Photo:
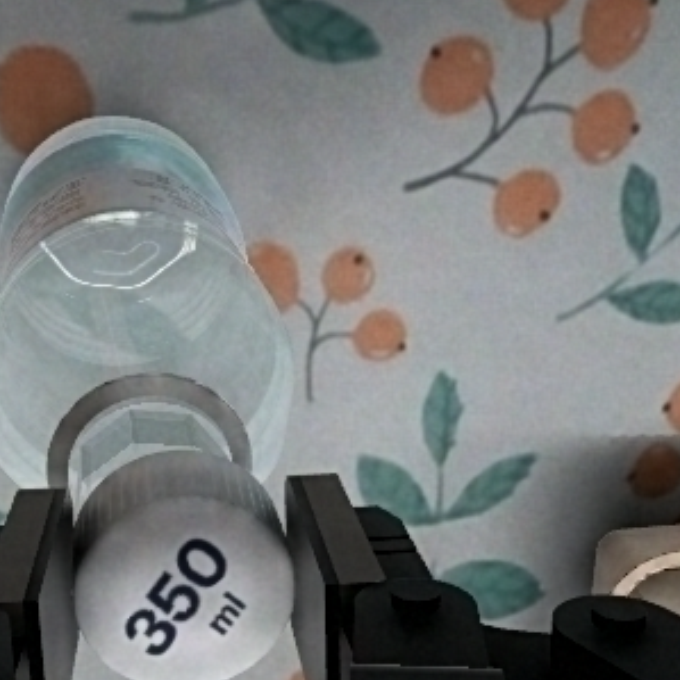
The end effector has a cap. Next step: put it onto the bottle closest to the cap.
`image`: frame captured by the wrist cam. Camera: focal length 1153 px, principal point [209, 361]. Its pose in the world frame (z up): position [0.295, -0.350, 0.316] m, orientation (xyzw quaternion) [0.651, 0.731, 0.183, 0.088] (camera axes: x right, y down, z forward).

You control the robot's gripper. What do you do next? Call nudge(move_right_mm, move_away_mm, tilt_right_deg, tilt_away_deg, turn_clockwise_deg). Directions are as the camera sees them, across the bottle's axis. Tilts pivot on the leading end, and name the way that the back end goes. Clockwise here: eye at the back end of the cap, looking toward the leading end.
nudge(-2.4, -1.5, 0, 2, 0)

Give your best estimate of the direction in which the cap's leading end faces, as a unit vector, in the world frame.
[0.03, 0.01, -1.00]

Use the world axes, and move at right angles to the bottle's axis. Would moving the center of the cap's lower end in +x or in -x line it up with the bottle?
-x

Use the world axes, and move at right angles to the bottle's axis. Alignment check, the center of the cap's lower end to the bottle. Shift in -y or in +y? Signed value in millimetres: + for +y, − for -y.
-3

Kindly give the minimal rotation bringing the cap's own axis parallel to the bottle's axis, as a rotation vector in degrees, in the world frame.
[0, 2, 0]

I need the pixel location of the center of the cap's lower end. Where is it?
[177, 543]

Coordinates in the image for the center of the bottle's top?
[156, 514]

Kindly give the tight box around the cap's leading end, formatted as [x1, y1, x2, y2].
[72, 448, 280, 633]

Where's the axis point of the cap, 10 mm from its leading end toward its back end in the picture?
[183, 581]

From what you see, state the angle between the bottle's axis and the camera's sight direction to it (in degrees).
30.4°

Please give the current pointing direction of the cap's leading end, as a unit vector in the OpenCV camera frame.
[-0.11, -0.35, 0.93]

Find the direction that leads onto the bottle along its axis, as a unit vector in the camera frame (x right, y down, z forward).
[-0.11, -0.38, 0.92]

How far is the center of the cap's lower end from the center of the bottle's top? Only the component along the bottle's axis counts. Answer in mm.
6 mm

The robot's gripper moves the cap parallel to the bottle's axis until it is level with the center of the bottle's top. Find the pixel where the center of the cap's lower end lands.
[173, 521]
